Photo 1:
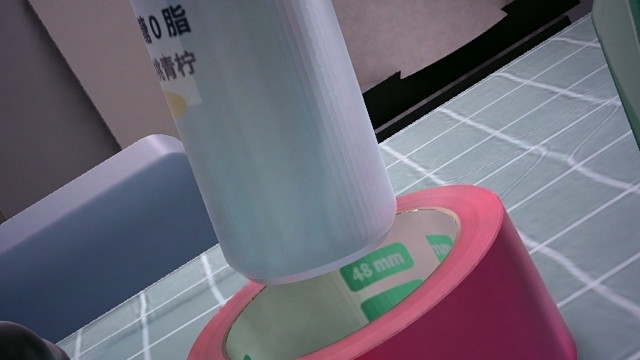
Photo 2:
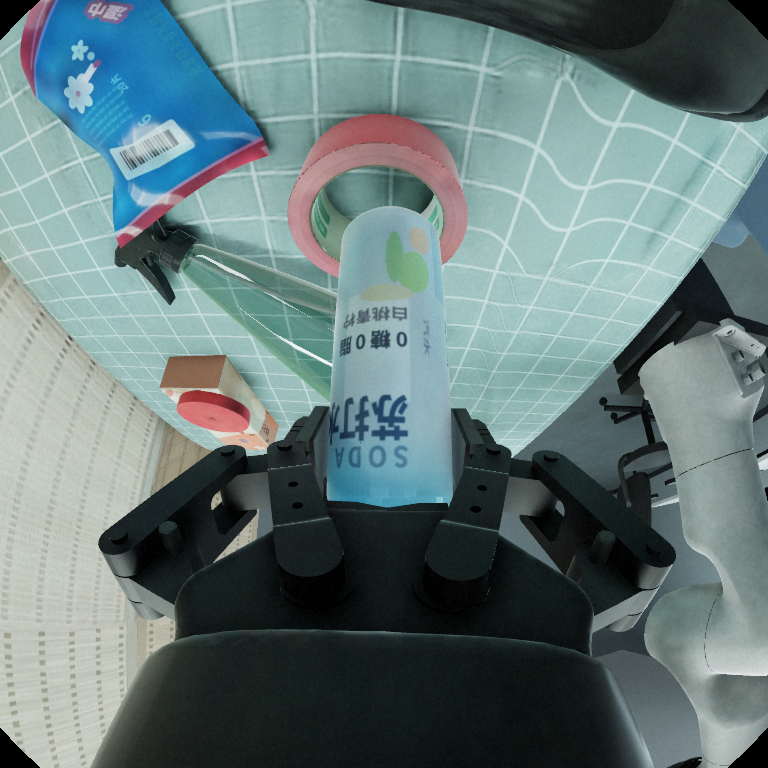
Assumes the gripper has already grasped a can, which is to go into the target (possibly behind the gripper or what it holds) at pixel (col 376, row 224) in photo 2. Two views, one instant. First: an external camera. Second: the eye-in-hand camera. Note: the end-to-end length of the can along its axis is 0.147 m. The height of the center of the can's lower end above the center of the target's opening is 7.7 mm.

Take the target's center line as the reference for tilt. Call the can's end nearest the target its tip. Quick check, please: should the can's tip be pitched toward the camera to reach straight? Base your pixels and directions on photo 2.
No
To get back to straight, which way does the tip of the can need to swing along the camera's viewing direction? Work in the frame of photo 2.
Away from the camera
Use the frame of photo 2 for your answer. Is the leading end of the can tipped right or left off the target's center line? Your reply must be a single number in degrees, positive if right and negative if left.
-1
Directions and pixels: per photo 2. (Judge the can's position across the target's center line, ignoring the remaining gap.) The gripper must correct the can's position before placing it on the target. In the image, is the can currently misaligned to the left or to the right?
To the right
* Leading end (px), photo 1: x=319, y=253
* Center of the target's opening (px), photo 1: x=338, y=282
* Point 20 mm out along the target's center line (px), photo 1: x=303, y=223
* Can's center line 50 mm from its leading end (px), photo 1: x=262, y=88
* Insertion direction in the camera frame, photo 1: [0.49, 0.84, 0.25]
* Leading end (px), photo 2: x=390, y=232
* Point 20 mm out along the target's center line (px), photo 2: x=375, y=246
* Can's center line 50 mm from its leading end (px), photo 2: x=390, y=312
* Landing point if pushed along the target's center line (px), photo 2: x=390, y=224
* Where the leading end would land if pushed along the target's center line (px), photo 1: x=332, y=275
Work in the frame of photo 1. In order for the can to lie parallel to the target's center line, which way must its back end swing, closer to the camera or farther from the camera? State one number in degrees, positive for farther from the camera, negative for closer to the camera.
-2
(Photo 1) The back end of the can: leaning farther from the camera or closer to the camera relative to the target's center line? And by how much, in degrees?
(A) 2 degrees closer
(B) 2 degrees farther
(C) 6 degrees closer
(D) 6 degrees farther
B
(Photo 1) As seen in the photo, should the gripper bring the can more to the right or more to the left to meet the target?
It should bring it more to the right.
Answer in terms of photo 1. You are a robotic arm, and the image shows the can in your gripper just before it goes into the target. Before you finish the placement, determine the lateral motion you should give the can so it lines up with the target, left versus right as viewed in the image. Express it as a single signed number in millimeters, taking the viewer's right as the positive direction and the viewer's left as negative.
+0.6 mm
